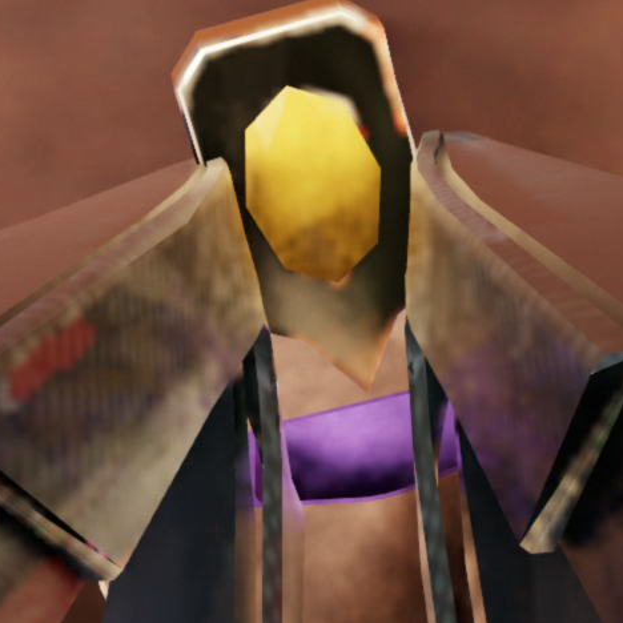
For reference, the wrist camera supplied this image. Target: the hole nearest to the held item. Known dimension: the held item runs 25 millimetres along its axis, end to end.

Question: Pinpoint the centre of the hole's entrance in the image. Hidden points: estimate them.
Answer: [380, 446]

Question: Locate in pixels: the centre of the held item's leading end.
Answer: [364, 384]

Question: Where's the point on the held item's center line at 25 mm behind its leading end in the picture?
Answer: [270, 17]

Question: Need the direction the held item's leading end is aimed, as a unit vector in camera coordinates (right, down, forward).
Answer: [0.22, 0.84, 0.49]

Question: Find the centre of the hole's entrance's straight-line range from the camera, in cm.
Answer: 10.5 cm

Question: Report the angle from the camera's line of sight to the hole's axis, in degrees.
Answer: 50°

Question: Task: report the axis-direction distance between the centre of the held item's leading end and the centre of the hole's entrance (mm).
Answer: 8.0 mm

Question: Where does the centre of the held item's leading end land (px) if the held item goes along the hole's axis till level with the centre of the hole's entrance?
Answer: [396, 476]

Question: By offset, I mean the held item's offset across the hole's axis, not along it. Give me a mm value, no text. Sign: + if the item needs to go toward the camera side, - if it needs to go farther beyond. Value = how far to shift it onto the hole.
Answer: -3.4

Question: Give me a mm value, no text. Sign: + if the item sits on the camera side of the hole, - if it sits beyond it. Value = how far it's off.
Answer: 3.4

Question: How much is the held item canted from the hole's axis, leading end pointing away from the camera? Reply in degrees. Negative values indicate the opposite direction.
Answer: -3

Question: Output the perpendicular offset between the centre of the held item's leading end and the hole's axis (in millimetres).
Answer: 3.4 mm

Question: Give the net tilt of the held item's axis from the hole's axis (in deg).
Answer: 5°
